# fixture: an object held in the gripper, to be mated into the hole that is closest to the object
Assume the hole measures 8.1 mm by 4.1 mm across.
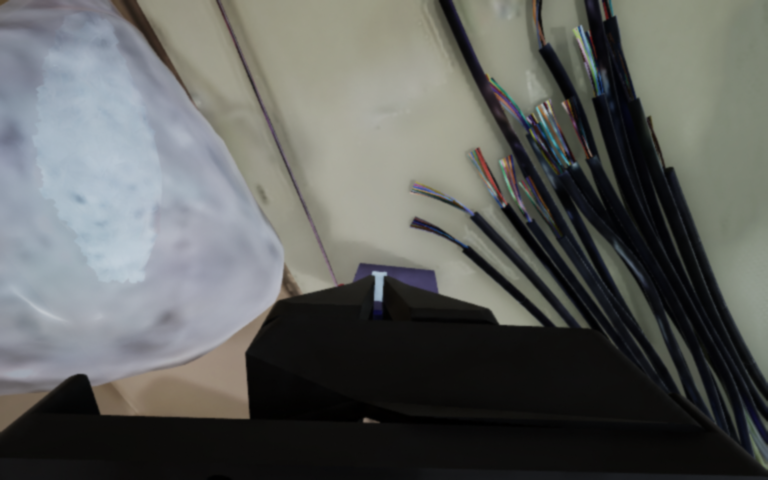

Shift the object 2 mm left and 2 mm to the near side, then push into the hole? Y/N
Yes. It's already straight, so go ahead.
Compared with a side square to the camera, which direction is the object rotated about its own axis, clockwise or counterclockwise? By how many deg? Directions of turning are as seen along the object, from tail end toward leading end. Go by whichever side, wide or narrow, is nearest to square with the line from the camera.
Unclear from this view: probably between 26.0 degrees clockwise and 3.0 degrees counterclockwise. A closer look or another angle would help.
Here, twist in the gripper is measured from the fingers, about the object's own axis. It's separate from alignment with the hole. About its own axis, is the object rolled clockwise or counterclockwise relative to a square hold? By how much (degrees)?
Can't tell exactly from this view: probably between 10.0 degrees clockwise and 19.0 degrees counterclockwise. A closer look or another angle would help.
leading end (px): (378, 300)
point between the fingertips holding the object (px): (378, 289)
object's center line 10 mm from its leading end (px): (379, 280)
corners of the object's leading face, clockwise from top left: (371, 298), (385, 299), (385, 303), (370, 301)
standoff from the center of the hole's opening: 5 mm
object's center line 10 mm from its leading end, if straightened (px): (379, 280)
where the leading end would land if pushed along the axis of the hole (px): (377, 310)
